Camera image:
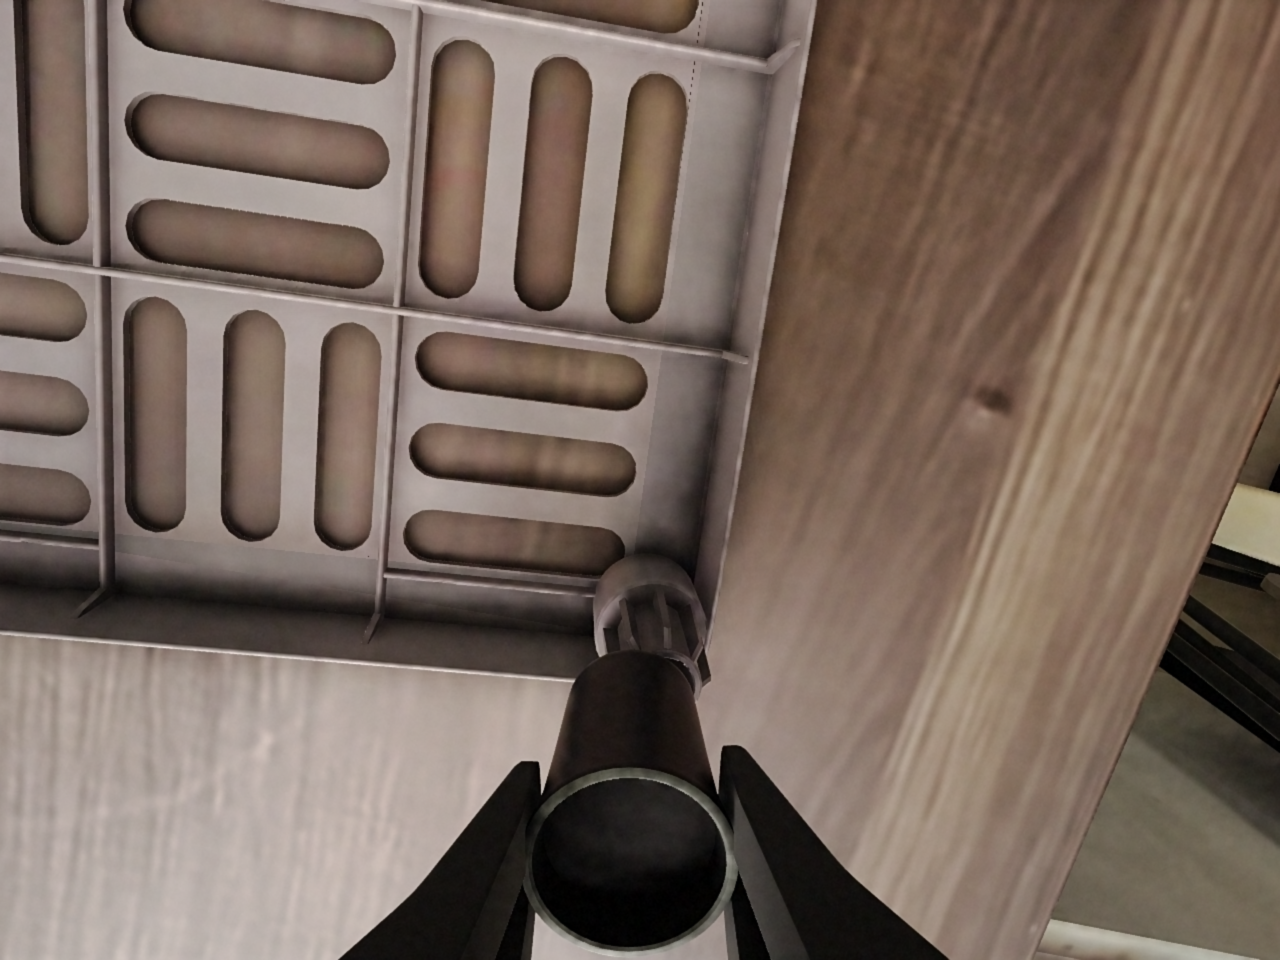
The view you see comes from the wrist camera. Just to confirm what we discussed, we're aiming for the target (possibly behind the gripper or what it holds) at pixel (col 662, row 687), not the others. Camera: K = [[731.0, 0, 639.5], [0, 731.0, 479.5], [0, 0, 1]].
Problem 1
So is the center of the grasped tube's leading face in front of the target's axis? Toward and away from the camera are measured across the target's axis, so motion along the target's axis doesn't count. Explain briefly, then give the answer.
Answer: Leading end at (631, 704), target at (662, 687)
Gap along the axis ≈ 1.4 mm
Pushed straight on, it lands at (630, 700)
Its miss has a component of 7.0 px away from the viewer
Scale that way ≈ 5.01 px/mm
Offset = 7.0 / 5.01 = 1.4 mm
=> No
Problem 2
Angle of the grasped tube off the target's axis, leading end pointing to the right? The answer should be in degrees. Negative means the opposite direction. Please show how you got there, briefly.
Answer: Leading end at (631, 704)
30 mm back along its center line: (629, 814)
If it were straight, that would be at (646, 815)
The difference has a component of 16.5 px to the left
At about 7.2 px/mm, that's 16.5 / 7.2 = 2.3 mm
Its rear end leans asin(2.3 / 30) = 4° that way, so its leading end points to the right
=> 4
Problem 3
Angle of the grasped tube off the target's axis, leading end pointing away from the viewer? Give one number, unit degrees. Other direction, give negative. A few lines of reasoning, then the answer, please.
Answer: If it were straight, the grasped tube would be seen about 30° from end-on
It's seen about 29° from end-on
Its rear end leans 30 - 29 = 1° toward the viewer, so its leading end points away from the viewer
=> 1
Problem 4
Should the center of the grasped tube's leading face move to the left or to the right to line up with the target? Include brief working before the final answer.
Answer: Leading end at (631, 704), target at (662, 687)
Gap along the axis ≈ 1.4 mm
Pushed straight on, it lands at (630, 700)
Its miss has a component of 33.5 px to the left
Scale that way ≈ 5.53 px/mm
Offset = 33.5 / 5.53 = 6.1 mm
=> Right
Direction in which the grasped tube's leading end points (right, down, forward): [0.00, -0.21, 0.98]
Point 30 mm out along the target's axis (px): (686, 791)
